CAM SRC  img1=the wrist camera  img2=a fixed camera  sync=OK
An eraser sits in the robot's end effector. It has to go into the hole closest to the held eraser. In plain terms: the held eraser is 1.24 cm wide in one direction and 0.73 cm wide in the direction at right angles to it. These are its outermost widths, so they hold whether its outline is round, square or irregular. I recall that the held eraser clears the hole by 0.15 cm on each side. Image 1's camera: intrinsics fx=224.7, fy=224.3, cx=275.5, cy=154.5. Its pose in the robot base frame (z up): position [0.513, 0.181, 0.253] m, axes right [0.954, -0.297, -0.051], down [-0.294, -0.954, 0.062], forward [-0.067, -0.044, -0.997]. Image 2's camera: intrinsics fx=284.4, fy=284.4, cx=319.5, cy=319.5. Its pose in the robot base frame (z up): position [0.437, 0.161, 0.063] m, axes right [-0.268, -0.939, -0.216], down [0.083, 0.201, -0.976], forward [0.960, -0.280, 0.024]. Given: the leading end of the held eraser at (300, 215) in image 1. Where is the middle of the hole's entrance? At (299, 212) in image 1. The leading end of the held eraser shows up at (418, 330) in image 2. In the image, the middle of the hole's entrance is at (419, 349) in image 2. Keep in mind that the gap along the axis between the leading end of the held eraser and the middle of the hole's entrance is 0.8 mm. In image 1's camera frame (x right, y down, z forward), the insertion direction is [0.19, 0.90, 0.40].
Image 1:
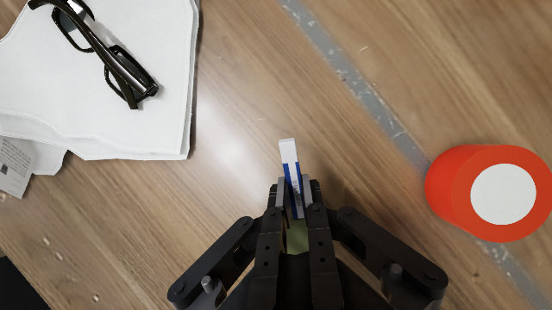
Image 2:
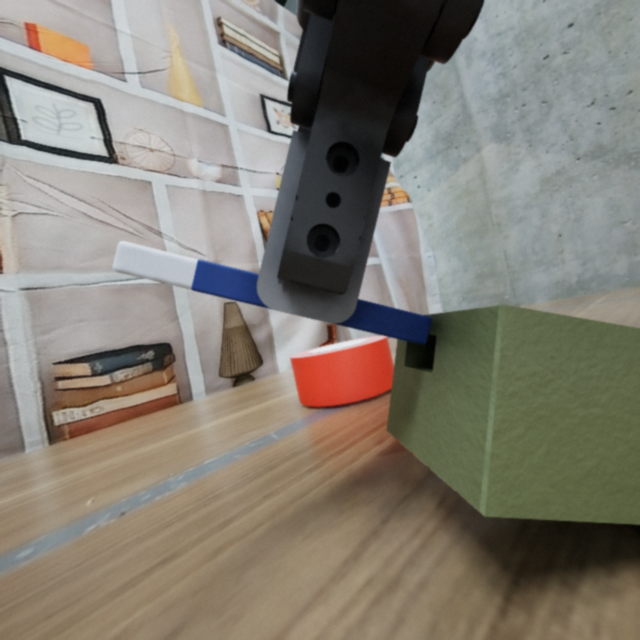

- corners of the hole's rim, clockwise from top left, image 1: (290, 210), (307, 207), (309, 214), (291, 217)
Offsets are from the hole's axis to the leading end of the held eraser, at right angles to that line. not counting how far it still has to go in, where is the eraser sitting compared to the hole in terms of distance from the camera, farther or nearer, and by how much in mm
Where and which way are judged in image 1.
nearer, 5 mm
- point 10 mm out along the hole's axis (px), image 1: (298, 203)
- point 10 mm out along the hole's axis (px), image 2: (384, 344)
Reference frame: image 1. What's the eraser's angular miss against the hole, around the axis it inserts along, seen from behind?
5 degrees clockwise
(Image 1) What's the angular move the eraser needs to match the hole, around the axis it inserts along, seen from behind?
5 degrees counterclockwise
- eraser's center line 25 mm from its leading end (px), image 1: (296, 193)
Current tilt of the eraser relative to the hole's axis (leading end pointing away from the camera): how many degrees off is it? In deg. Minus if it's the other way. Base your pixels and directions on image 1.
5
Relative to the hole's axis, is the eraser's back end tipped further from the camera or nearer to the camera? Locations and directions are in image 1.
nearer
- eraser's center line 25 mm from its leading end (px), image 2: (330, 308)
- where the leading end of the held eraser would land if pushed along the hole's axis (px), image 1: (300, 216)
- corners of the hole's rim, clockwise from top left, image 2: (408, 331), (437, 330), (432, 372), (404, 365)
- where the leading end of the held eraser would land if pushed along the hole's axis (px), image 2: (421, 330)
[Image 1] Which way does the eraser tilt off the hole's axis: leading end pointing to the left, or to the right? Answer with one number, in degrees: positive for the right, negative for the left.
0
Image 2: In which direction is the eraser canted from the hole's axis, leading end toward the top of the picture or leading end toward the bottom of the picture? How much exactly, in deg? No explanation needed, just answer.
down, 5°
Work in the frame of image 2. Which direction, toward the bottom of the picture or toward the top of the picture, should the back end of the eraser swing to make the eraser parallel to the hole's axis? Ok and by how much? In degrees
down, 5°
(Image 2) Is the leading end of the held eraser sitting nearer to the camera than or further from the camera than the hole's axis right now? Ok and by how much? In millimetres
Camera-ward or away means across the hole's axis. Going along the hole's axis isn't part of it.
0 mm
